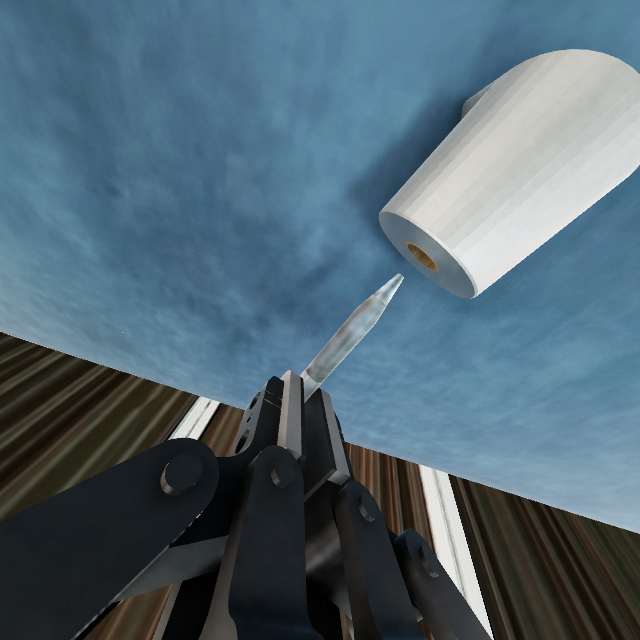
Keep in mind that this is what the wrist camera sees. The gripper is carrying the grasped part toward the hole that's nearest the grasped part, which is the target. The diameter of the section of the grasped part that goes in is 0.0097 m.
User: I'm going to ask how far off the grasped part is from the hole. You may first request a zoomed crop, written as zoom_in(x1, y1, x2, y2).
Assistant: zoom_in(320, 210, 460, 350)
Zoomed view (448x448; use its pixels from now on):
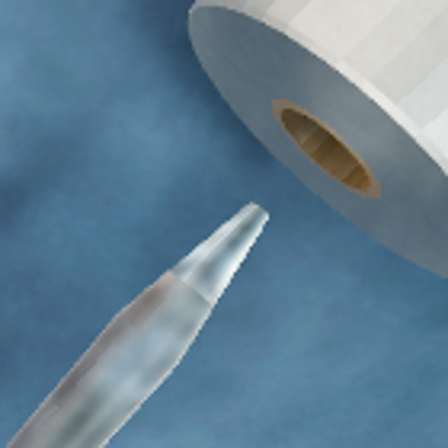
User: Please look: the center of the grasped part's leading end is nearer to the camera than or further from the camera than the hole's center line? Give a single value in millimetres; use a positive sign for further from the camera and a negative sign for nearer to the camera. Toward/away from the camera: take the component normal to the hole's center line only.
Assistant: -2
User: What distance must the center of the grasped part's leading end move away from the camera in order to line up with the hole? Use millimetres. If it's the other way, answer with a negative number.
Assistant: 2
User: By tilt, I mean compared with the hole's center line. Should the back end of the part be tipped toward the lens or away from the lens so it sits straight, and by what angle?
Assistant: Away from the lens, 7.5°
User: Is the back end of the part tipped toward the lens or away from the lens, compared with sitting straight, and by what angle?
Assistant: Toward the lens, 7.5°
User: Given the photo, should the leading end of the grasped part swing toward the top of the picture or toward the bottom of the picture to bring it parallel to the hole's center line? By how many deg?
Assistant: down, 5.7 degrees
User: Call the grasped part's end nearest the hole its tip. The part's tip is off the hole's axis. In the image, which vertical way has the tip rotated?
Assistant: Up
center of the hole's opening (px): (324, 150)
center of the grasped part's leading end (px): (259, 210)
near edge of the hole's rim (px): (336, 138)
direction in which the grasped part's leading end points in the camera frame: [0.63, -0.76, -0.17]
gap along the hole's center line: 10 mm
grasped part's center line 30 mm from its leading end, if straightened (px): (85, 375)
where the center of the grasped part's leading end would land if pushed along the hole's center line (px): (326, 146)
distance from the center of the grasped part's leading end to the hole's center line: 2 mm
